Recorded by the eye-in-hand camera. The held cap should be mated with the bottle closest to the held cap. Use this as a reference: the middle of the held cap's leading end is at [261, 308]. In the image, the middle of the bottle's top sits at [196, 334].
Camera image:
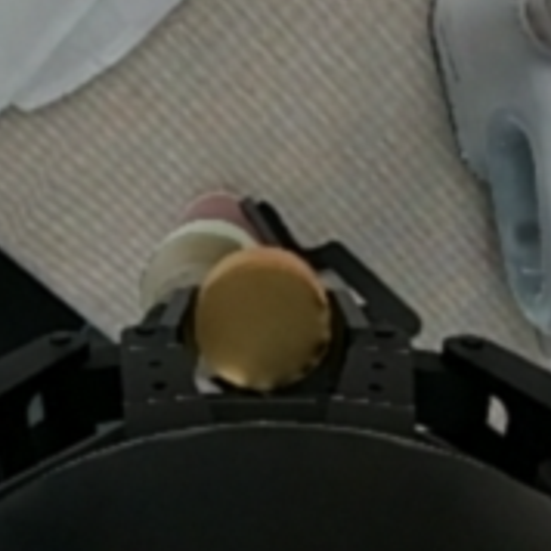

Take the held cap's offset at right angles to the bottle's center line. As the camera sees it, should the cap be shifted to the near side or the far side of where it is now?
the far side
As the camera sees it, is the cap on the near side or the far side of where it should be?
the near side
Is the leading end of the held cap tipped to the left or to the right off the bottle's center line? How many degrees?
0 degrees
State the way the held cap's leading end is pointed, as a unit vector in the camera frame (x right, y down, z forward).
[0.02, -0.31, 0.95]
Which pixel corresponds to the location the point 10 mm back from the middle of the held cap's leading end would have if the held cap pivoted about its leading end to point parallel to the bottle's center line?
[262, 319]
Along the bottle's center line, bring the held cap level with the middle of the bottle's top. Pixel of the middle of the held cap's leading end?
[261, 302]
